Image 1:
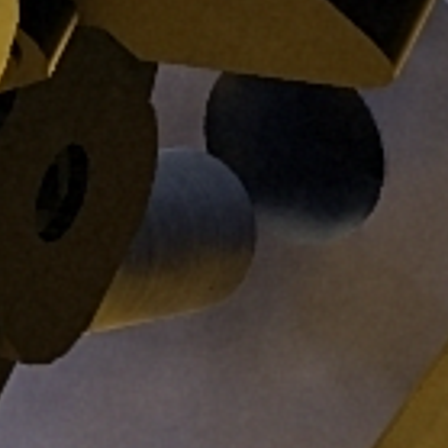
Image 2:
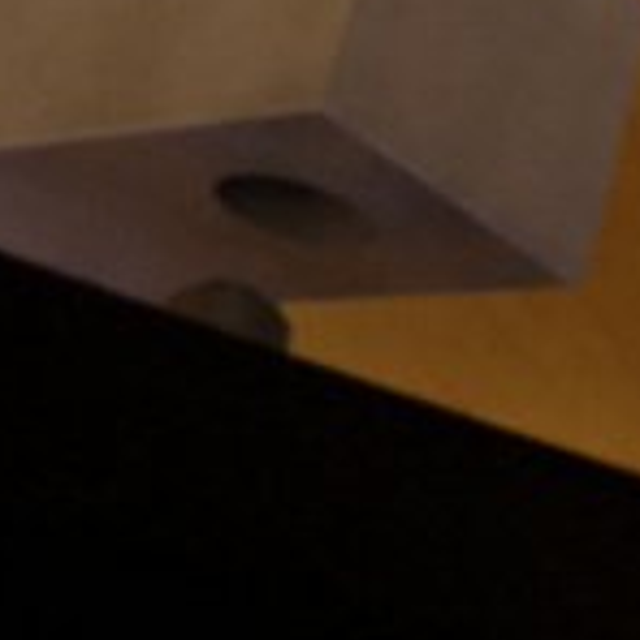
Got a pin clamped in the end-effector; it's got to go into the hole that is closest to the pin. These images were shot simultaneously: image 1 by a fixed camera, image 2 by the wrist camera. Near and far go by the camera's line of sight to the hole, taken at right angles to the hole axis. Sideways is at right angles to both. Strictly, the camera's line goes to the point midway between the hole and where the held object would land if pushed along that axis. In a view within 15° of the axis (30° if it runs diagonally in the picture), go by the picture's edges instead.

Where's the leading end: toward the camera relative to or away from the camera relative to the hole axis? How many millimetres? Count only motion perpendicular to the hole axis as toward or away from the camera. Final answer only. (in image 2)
Away, 3 mm
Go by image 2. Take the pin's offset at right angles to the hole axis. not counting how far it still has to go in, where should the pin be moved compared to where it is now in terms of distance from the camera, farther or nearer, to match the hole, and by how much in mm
nearer, 3 mm
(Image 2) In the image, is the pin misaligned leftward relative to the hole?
Yes
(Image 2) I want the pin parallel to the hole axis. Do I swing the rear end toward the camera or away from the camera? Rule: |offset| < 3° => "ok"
Away
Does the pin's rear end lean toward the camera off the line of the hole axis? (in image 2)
Yes
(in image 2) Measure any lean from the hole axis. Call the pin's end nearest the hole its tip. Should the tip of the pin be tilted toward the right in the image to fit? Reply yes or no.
yes
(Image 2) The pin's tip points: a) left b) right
a
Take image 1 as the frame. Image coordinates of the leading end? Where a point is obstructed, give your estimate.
[195, 227]
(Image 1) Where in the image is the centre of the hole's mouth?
[293, 146]
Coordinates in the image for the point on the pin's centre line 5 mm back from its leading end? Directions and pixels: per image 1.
[155, 235]
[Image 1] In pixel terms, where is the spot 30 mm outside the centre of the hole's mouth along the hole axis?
[33, 318]
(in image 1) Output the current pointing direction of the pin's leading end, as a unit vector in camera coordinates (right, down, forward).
[0.46, -0.09, 0.88]
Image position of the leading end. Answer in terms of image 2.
[230, 307]
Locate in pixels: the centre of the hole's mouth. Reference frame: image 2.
[296, 212]
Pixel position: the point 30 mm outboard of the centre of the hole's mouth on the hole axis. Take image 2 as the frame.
[181, 584]
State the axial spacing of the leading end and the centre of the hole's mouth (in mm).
8 mm
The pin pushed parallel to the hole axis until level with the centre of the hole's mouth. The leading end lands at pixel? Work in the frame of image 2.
[259, 213]
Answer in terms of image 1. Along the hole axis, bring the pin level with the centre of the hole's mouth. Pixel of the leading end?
[262, 183]
